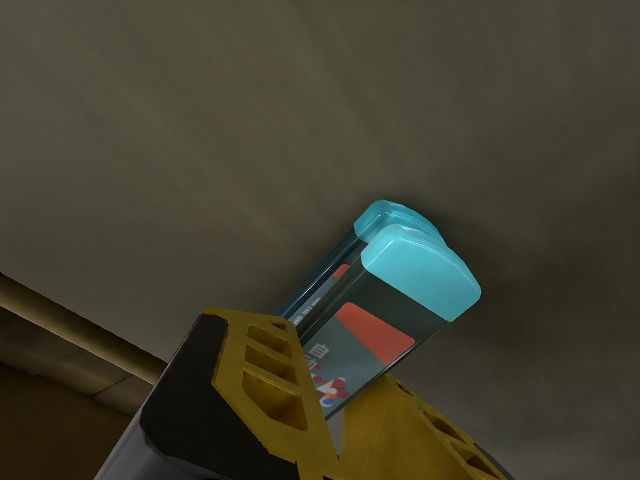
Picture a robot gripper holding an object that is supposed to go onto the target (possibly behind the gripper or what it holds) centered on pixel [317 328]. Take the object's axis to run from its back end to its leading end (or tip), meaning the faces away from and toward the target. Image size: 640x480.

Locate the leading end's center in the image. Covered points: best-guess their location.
[318, 361]
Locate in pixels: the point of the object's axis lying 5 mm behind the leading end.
[317, 373]
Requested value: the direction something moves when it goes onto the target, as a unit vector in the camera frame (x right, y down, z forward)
[-0.03, -0.60, 0.80]
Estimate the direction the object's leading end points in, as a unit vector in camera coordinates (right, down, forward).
[0.04, -0.48, 0.88]
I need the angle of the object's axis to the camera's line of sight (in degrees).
50°
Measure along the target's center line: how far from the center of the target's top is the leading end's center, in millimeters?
16.2 mm
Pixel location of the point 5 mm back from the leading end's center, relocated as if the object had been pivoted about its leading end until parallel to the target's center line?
[318, 375]
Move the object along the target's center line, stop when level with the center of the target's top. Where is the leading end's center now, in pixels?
[317, 321]
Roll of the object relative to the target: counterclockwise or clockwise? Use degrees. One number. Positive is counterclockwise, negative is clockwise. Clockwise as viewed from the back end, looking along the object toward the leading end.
0
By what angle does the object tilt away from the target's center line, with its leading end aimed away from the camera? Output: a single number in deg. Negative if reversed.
9
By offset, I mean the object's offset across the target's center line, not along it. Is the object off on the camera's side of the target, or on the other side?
the camera's side
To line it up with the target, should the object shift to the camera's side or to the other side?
the other side
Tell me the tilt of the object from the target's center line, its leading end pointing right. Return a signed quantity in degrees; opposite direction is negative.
4
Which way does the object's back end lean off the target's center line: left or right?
left
